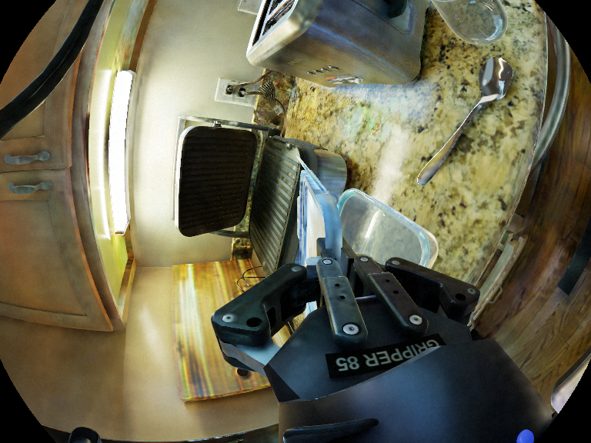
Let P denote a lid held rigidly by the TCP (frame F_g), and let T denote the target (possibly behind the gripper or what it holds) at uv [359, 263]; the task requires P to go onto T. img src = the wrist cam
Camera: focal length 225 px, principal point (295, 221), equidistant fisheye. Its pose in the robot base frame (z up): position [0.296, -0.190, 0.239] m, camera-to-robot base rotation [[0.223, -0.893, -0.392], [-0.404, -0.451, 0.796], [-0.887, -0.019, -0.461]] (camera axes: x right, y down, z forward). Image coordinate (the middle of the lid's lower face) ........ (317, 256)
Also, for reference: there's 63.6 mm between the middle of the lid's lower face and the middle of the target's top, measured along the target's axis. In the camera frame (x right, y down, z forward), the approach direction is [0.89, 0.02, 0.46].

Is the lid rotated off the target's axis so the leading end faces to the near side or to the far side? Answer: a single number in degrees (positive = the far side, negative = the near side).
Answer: -23
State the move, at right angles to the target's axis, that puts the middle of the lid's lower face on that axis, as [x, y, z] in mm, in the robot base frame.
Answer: [-11.9, -7.8, 0.0]
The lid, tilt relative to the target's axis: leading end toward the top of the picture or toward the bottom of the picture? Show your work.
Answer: Leading end at (317, 256)
20 mm back along its center line: (299, 256)
If it were straight, that would be at (301, 257)
The difference has a component of 0.5 px toward the top of the picture
At about 0.91 px/mm, that's 0.5 / 0.91 = 0.5 mm
Its back end leans asin(0.5 / 20) = 1° that way, so its leading end points toward the bottom of the picture
=> down
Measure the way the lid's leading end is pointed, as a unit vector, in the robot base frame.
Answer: [0.22, -0.33, -0.92]
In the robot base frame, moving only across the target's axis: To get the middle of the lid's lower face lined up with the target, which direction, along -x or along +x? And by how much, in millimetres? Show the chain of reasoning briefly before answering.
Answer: Move toward the bottom of the picture ≈ 14.2 mm, along [-0.78, -0.62, 0.00]
Move to the far side ≈ 1.3 mm, along [-0.62, 0.78, 0.00]
x: 14.2 × -0.78 + 1.3 × -0.62 = -11.9 mm
=> -x, 11.9 mm
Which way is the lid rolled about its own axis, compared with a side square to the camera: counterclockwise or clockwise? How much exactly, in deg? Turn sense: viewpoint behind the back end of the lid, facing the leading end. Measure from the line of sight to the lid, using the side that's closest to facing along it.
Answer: clockwise, 33°
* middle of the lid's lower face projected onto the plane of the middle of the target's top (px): (358, 252)
